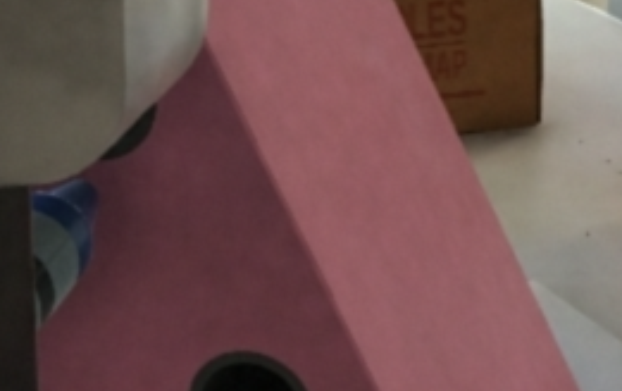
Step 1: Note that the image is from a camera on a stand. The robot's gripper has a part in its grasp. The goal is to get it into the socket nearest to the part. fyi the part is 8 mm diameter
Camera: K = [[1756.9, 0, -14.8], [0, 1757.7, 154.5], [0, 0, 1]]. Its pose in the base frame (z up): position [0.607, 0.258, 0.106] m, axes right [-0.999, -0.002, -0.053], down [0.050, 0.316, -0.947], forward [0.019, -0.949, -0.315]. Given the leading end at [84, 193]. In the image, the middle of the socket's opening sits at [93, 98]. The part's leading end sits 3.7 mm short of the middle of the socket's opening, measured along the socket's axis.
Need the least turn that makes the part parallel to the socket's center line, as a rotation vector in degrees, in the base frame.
[3, -1, -1]
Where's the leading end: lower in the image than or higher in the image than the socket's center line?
Lower
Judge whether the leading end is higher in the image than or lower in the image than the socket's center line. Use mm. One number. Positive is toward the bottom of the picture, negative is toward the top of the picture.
7.2
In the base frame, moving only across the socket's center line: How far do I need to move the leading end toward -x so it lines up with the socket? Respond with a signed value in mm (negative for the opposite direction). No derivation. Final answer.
-0.2
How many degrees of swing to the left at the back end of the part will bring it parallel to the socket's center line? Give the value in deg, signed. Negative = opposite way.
1
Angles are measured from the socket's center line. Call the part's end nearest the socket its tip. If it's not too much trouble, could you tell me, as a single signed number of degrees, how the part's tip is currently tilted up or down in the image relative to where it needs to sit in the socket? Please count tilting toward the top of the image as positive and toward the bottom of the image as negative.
+3°
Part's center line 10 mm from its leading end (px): [43, 241]
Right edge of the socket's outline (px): [143, 104]
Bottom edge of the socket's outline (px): [92, 147]
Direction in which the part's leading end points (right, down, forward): [0.37, -0.36, 0.86]
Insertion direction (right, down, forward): [0.38, -0.31, 0.87]
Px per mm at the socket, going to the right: 11.3
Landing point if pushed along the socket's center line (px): [98, 179]
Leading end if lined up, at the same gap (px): [78, 110]
